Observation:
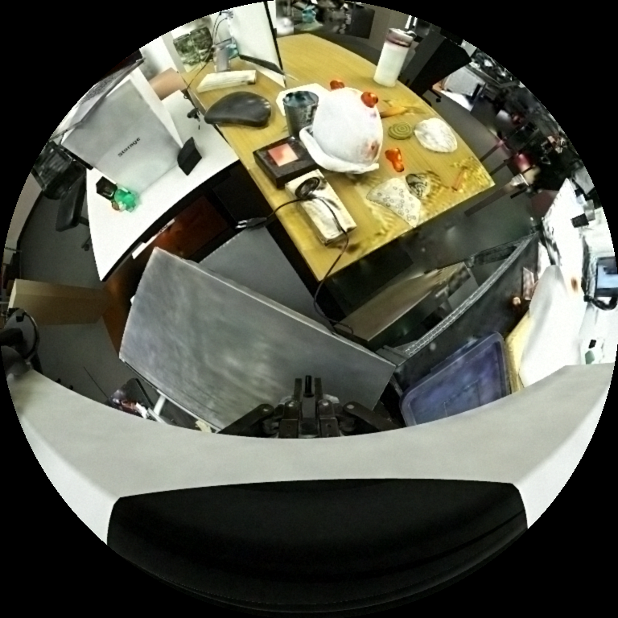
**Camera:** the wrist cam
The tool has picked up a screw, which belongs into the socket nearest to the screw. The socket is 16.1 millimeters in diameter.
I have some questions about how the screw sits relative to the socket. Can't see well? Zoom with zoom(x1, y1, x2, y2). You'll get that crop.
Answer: zoom(260, 350, 360, 450)
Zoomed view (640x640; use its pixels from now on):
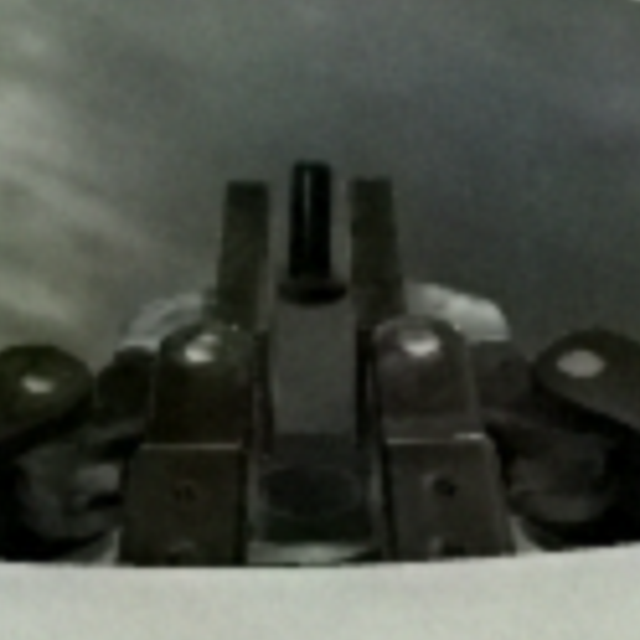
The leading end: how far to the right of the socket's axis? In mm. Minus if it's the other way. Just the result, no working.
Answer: 0.0
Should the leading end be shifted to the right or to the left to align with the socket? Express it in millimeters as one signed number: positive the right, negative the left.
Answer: 0.0
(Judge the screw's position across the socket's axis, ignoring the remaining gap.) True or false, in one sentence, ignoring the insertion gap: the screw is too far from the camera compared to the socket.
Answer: False, it is not too far from the camera.
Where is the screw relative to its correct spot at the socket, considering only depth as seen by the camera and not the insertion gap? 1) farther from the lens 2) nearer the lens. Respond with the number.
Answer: 2
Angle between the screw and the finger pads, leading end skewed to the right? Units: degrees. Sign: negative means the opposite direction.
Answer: -3
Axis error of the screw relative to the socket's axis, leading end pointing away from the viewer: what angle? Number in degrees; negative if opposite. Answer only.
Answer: -6
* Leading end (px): (308, 303)
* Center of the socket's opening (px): (305, 489)
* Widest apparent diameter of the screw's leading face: 77 px
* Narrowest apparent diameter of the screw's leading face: 22 px
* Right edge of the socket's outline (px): (357, 490)
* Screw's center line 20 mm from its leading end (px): (311, 174)
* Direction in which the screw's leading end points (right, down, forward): [-0.02, 0.99, -0.12]
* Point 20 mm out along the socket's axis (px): (307, 380)
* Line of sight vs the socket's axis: 60 degrees
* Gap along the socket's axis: 34.4 mm
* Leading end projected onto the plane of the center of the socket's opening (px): (305, 498)
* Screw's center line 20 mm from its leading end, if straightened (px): (310, 177)
